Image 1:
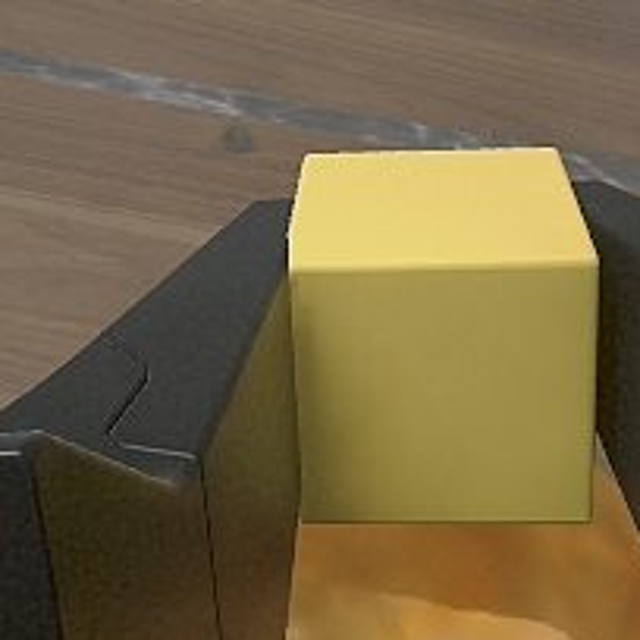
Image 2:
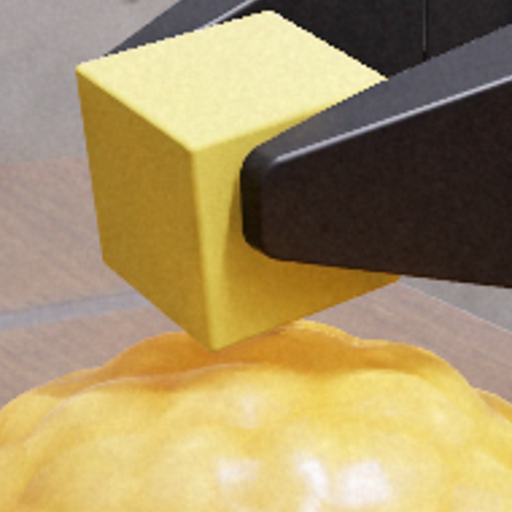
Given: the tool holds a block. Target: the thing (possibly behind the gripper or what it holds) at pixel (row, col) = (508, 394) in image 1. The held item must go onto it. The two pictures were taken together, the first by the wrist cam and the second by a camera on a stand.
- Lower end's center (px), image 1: (439, 440)
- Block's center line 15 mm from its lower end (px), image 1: (435, 297)
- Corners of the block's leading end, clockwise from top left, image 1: (317, 371), (555, 369), (594, 528), (298, 527)
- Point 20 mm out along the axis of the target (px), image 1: (434, 346)
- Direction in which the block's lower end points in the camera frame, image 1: [0.06, 0.95, 0.31]
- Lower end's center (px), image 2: (251, 272)
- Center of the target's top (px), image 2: (286, 333)
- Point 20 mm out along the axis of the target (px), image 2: (280, 160)
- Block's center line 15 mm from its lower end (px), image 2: (239, 153)
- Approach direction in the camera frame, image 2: [0.00, 0.96, 0.30]
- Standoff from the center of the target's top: 6.9 mm
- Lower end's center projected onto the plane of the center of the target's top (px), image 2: (253, 331)
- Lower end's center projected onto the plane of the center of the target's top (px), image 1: (425, 493)
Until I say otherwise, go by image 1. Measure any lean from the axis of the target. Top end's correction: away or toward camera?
toward
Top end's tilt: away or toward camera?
away
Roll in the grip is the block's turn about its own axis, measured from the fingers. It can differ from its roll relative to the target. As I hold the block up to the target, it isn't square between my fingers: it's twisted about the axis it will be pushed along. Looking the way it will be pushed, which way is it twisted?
Clockwise
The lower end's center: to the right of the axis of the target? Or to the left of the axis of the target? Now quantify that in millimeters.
2.5 mm right
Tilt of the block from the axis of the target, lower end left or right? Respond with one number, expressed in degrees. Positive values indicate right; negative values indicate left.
+13
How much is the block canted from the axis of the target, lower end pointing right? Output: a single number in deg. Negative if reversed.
+13
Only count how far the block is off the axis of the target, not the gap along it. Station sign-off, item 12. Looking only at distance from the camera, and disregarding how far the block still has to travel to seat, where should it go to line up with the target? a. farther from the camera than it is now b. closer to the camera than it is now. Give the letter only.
b
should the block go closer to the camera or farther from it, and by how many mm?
closer to the camera, 3.1 mm
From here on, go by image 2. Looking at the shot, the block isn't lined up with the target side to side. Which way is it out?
Left
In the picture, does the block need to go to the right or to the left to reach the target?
It needs to go to the right.
